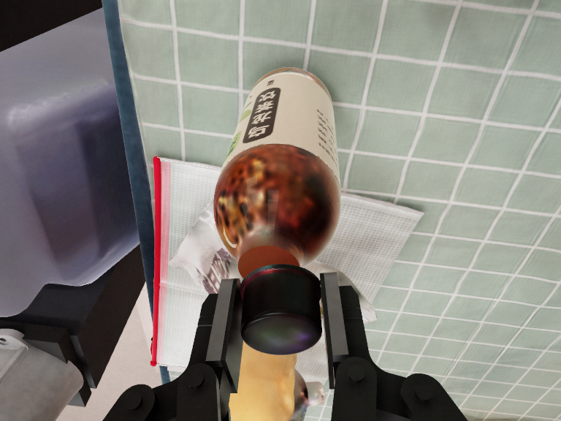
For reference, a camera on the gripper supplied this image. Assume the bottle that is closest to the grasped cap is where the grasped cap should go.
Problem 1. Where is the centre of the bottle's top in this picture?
x=268, y=269
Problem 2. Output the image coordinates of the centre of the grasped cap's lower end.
x=280, y=290
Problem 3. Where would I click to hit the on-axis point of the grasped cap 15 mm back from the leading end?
x=281, y=322
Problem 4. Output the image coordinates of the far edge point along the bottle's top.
x=266, y=290
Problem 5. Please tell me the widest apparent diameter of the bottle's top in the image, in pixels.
63
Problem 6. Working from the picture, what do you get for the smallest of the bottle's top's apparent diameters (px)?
44
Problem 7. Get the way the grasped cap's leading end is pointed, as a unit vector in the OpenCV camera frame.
[-0.01, -0.67, 0.74]
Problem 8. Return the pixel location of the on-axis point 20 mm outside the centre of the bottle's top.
x=264, y=307
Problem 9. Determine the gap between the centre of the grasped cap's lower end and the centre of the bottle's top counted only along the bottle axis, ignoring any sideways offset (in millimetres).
8
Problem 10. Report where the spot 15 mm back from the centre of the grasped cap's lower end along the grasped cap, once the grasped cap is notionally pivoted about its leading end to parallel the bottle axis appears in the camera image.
x=278, y=320
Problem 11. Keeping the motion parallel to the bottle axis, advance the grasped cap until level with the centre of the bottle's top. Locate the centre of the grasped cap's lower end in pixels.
x=282, y=276
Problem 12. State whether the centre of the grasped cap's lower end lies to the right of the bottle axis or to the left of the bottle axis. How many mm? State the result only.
6 mm right
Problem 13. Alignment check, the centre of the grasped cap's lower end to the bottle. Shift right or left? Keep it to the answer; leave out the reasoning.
Left
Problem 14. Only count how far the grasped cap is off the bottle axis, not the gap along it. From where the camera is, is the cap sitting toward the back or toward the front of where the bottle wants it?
back
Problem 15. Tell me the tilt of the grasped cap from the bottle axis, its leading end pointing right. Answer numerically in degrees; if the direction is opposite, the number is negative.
-5
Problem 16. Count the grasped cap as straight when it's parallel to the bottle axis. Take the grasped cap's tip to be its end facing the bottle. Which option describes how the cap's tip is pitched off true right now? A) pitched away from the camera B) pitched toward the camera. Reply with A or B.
B
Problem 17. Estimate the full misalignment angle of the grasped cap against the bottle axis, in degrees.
7
